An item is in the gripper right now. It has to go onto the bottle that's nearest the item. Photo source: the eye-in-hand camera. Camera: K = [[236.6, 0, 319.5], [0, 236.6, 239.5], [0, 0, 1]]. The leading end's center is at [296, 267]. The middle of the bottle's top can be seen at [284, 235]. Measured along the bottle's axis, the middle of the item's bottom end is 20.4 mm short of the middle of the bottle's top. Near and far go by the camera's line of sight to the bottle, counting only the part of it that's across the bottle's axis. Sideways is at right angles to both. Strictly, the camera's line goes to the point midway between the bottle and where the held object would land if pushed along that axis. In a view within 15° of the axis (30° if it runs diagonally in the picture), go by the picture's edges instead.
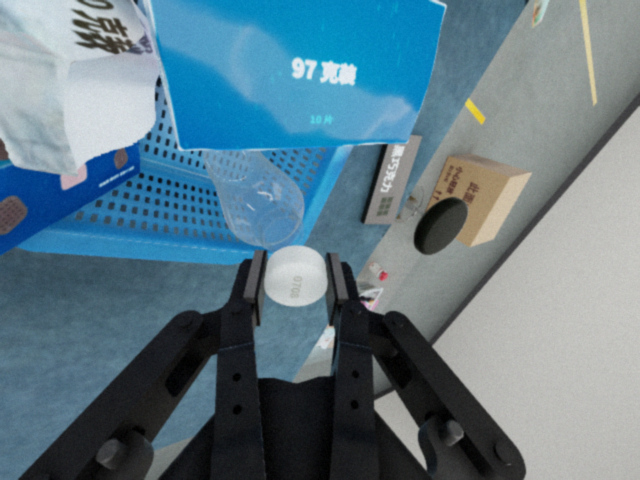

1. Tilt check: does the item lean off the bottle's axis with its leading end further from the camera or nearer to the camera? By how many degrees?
10° further
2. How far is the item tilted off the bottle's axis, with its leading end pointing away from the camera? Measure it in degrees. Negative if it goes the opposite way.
+10
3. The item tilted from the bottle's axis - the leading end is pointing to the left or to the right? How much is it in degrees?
22° right
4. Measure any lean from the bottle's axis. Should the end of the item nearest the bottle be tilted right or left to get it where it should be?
left
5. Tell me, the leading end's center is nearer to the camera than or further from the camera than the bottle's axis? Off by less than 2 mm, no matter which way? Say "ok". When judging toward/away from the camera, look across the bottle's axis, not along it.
Further
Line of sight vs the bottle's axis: 40°
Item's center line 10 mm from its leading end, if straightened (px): [303, 277]
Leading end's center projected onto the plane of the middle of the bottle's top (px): [284, 248]
